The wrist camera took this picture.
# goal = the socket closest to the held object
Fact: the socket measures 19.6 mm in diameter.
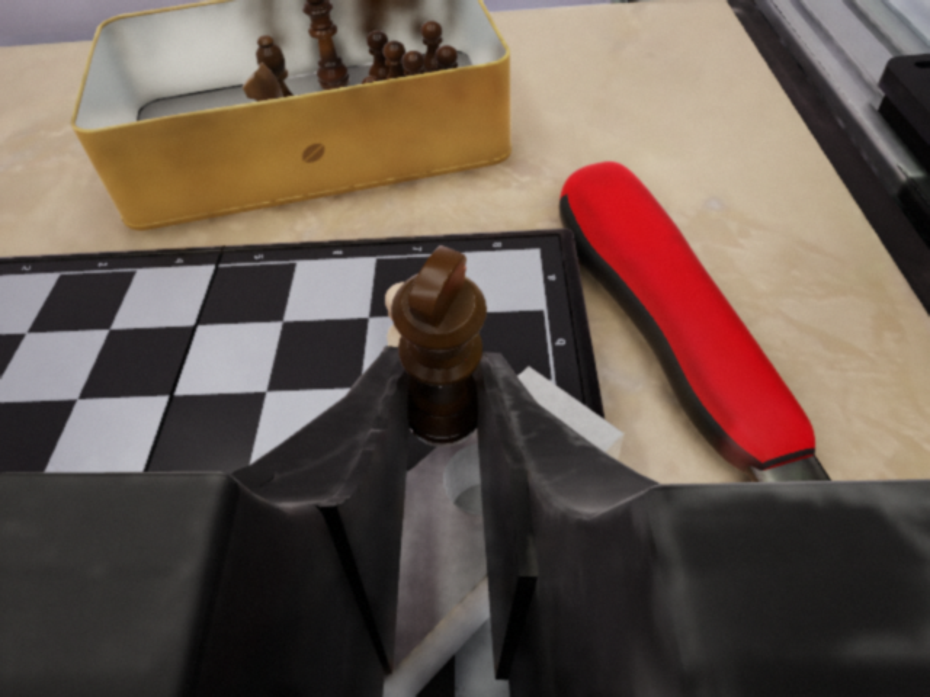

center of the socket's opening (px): (482, 477)
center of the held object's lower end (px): (443, 414)
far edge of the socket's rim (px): (478, 443)
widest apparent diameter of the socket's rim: 79 px
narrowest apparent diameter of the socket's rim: 71 px
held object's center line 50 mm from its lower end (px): (438, 287)
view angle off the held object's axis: 25°
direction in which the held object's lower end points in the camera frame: [-0.01, 0.51, 0.86]
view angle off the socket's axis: 28°
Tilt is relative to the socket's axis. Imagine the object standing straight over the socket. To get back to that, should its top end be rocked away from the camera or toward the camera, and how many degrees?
Away from the camera, 9 degrees.
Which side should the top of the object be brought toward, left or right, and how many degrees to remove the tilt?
Left, 3°
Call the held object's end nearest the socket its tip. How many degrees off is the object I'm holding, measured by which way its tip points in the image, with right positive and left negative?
-3°
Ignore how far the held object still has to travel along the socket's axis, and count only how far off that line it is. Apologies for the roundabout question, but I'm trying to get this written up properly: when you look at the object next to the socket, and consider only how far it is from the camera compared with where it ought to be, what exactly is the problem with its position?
It's too far from the camera
